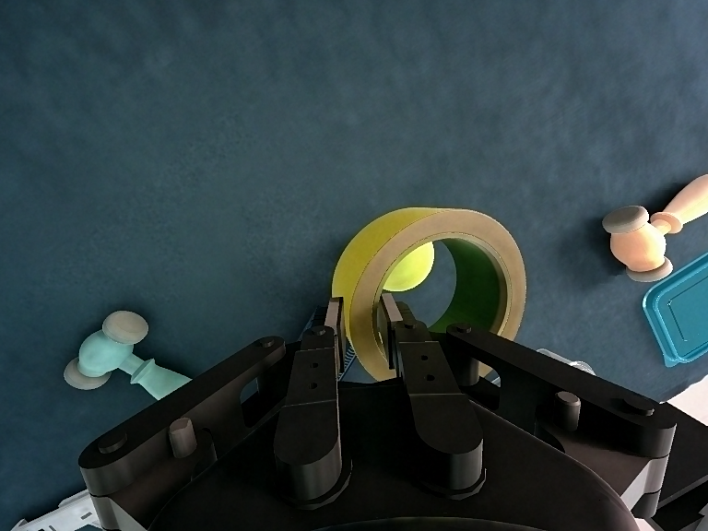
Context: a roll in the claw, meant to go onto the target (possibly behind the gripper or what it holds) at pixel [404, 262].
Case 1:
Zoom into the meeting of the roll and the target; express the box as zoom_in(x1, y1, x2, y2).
zoom_in(270, 130, 540, 400)
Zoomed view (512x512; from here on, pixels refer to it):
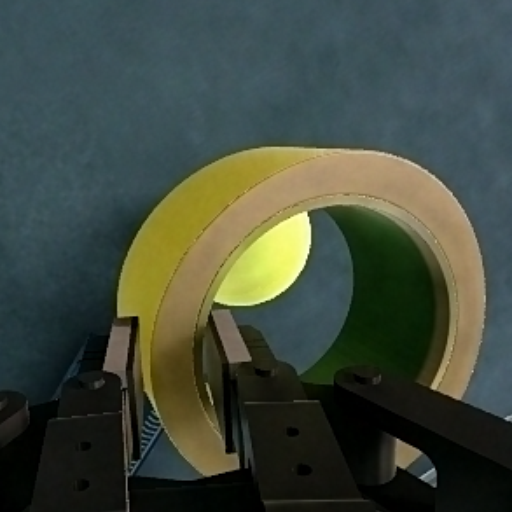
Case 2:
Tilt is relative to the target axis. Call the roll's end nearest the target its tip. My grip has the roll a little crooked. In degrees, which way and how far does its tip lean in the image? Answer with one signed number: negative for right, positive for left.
10°
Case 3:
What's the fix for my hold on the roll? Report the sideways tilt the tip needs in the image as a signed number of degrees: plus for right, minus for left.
10°
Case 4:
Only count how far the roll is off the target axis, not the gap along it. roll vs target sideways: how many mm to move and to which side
6 mm, right
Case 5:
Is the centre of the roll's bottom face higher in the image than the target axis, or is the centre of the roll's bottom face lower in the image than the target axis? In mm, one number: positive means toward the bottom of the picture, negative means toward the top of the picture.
9
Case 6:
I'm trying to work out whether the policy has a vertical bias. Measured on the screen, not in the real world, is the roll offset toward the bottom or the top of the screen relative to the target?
Bottom
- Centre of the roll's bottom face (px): (259,292)
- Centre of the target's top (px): (255,250)
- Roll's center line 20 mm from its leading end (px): (285,308)
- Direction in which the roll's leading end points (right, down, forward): [-0.24, -0.20, 0.95]
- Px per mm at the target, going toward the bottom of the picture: 2.4
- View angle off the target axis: 18°
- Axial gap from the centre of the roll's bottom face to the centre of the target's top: 31 mm
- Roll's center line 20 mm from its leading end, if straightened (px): (275,309)
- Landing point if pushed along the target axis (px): (240,271)
